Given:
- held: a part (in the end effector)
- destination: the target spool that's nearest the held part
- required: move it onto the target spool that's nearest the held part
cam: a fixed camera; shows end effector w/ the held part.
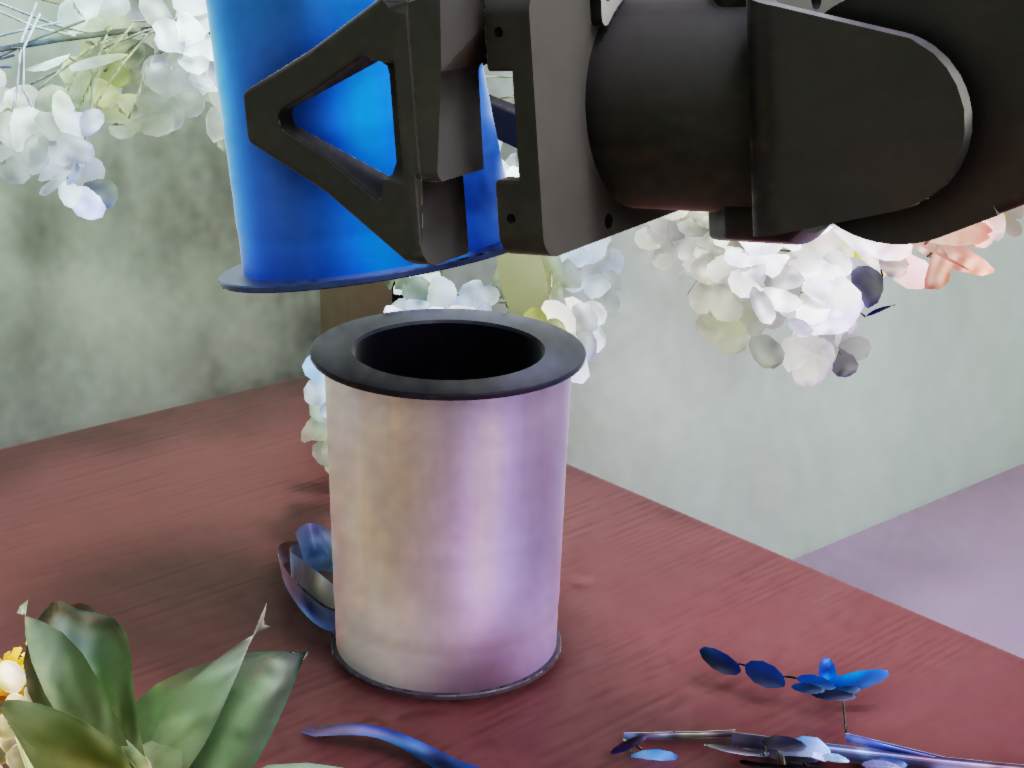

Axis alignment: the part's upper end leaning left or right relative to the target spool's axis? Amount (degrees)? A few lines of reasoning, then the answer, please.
Bottom at (380, 257)
50 mm back along its center line: (352, 89)
If it were straight, that would be at (379, 89)
The difference has a component of 27.7 px left
At about 3.46 px/mm, that's 27.7 / 3.46 = 8.0 mm
Its upper end leans asin(8.0 / 50) = 9° that way, so its bottom points right
Answer: 9° left
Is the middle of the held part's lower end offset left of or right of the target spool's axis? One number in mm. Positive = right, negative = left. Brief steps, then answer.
Bottom at (380, 257), target spool at (448, 348)
Gap along the axis ≈ 34.7 mm
Pushed straight on, it lands at (381, 367)
Its miss has a component of 66.9 px left
Scale that way ≈ 3.23 px/mm
Offset = 66.9 / 3.23 = 20.7 mm
Answer: -20.7
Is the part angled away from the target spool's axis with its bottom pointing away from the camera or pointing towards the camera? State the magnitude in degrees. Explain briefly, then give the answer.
If it were straight, the part would be seen about 75° from end-on
It's seen about 82° from end-on
Its upper end leans 82 - 75 = 7° away from the camera, so its bottom points towards the camera
Answer: 7° towards
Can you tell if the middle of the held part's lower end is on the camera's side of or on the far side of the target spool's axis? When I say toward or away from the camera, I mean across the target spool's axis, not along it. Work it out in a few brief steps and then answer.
Bottom at (380, 257), target spool at (448, 348)
Gap along the axis ≈ 34.7 mm
Pushed straight on, it lands at (381, 367)
Its miss has a component of 19.1 px towards the camera
Scale that way ≈ 1.02 px/mm
Offset = 19.1 / 1.02 = 18.7 mm
Answer: Camera's side
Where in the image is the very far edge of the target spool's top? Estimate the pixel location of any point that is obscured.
(446, 308)
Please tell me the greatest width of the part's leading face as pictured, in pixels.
325
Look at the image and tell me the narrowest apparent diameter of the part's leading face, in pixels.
45
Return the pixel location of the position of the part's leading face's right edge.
(541, 232)
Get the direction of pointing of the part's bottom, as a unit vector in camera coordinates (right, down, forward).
[0.15, 0.96, 0.22]
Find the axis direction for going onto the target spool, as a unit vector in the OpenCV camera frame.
[-0.02, 0.94, 0.33]
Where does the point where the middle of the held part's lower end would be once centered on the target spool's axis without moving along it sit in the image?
(449, 241)
